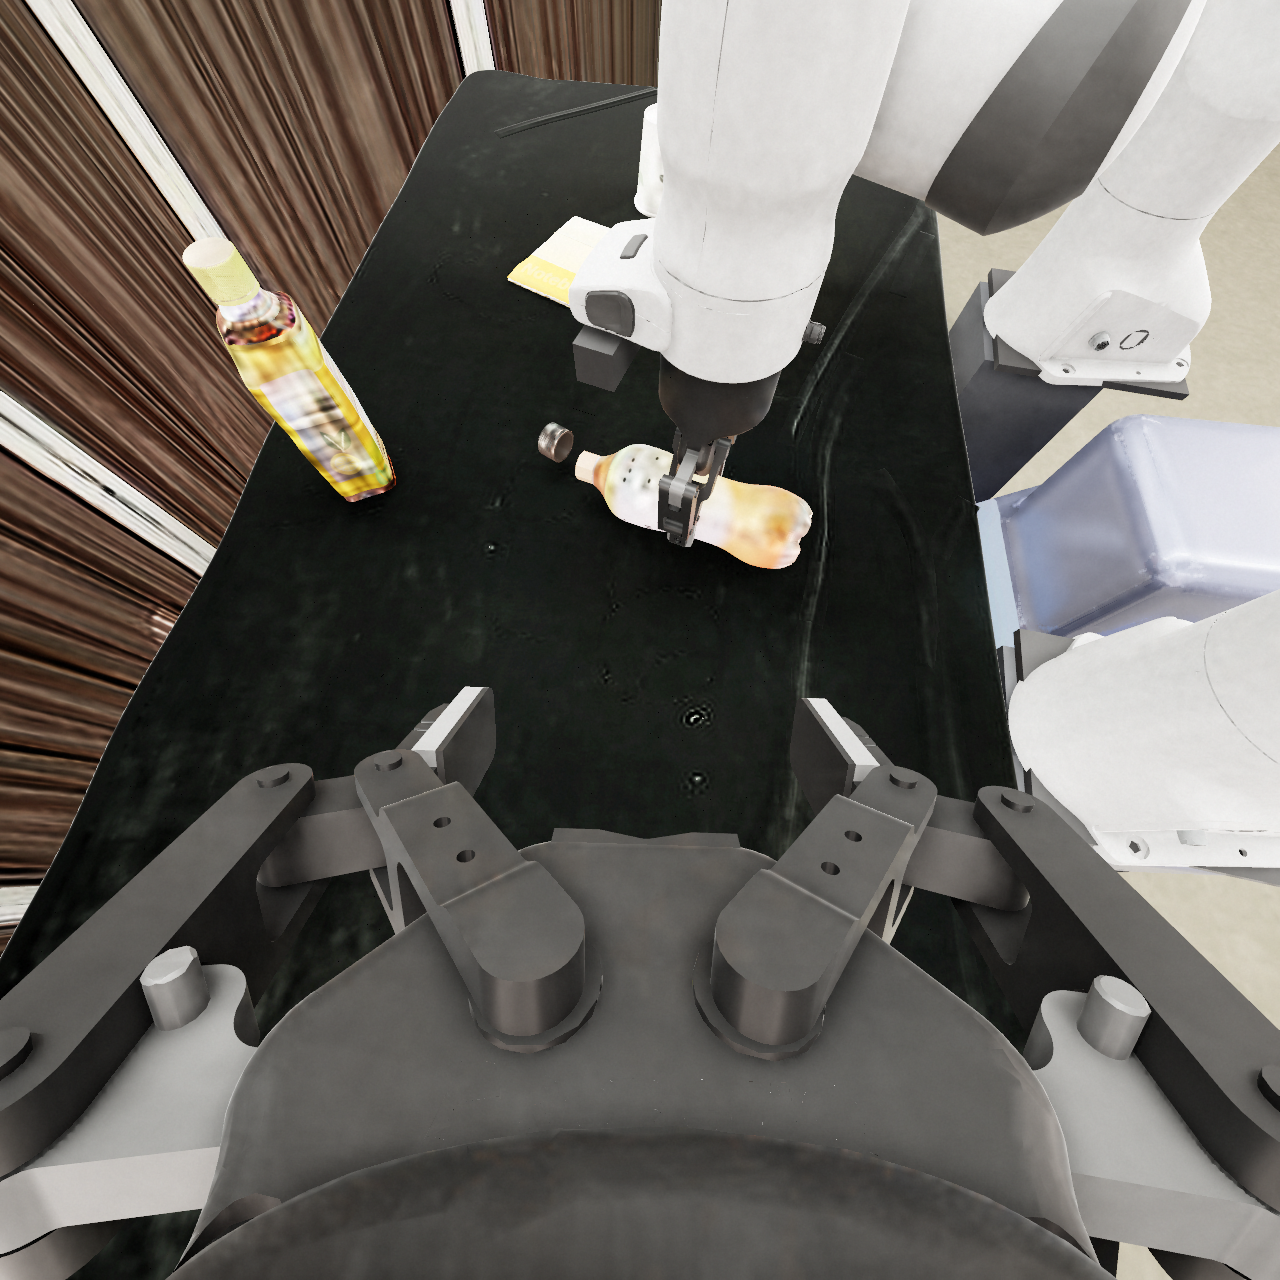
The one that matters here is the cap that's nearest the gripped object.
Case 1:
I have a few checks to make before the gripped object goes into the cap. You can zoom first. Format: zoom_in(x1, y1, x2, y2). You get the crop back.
zoom_in(530, 360, 740, 570)
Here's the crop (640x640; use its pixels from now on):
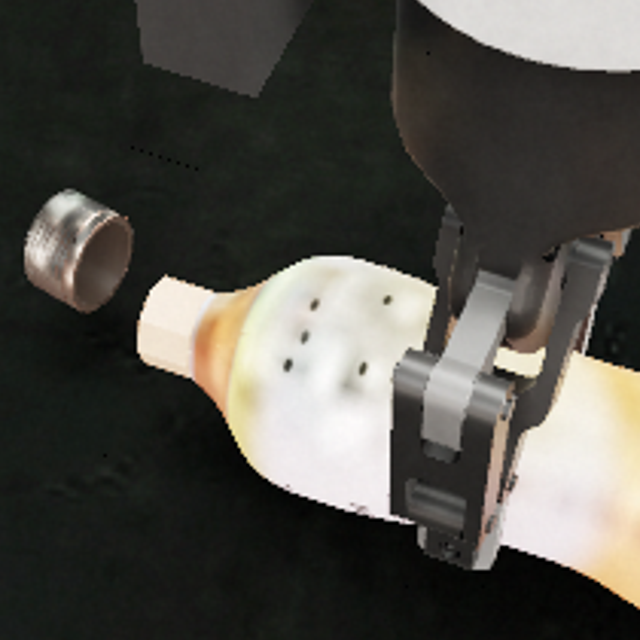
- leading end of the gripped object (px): (155, 320)
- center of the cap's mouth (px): (102, 264)
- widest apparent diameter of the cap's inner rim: 88 px
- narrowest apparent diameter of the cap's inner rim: 42 px
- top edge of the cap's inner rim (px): (121, 223)
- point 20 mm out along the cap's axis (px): (155, 293)
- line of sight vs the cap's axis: 62 deg
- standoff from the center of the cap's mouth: 0.0309 m
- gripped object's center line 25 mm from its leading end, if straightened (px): (224, 358)
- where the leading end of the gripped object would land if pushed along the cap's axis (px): (71, 273)

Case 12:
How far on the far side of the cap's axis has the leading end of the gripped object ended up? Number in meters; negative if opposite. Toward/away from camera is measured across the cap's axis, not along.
-0.0149

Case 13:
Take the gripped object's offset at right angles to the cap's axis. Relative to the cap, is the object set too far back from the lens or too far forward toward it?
Too far forward toward the lens, 14.9 mm.

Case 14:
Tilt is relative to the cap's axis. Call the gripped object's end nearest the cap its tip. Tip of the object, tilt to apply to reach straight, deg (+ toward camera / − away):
-6°

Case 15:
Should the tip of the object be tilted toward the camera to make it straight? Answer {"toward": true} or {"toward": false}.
{"toward": false}

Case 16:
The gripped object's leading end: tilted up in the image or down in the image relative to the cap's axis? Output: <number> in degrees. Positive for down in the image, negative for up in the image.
10

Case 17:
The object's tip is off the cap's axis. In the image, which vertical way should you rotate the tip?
Up
